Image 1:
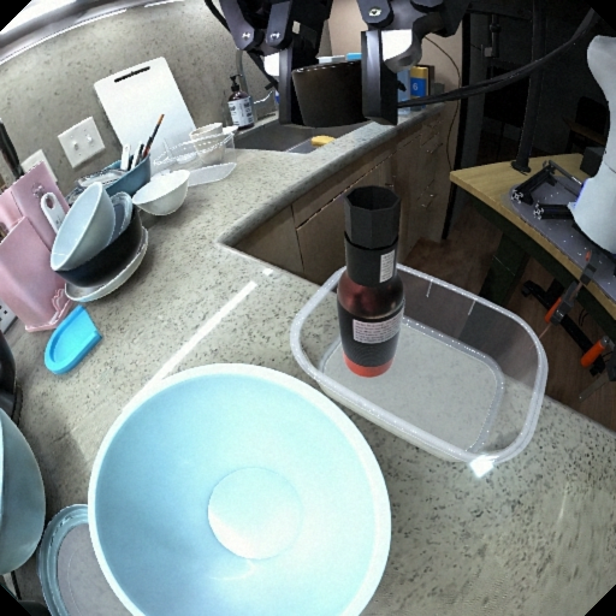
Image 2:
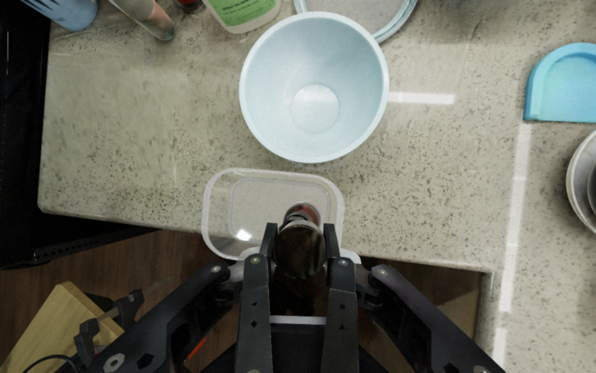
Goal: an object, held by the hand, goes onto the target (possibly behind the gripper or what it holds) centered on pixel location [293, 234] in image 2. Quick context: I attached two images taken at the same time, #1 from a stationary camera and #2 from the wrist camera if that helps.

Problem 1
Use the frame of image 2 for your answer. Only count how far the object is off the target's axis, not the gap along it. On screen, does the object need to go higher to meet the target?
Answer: No

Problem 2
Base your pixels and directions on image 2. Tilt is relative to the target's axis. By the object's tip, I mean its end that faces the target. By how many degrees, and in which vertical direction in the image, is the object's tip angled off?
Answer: 2.5° down

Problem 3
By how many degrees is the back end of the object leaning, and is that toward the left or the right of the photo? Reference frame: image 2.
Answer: 4.7°, toward the right.

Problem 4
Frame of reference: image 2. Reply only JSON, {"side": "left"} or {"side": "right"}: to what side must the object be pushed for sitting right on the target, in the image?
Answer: {"side": "left"}

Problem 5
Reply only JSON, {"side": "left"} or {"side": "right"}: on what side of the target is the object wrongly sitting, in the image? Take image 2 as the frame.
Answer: {"side": "right"}
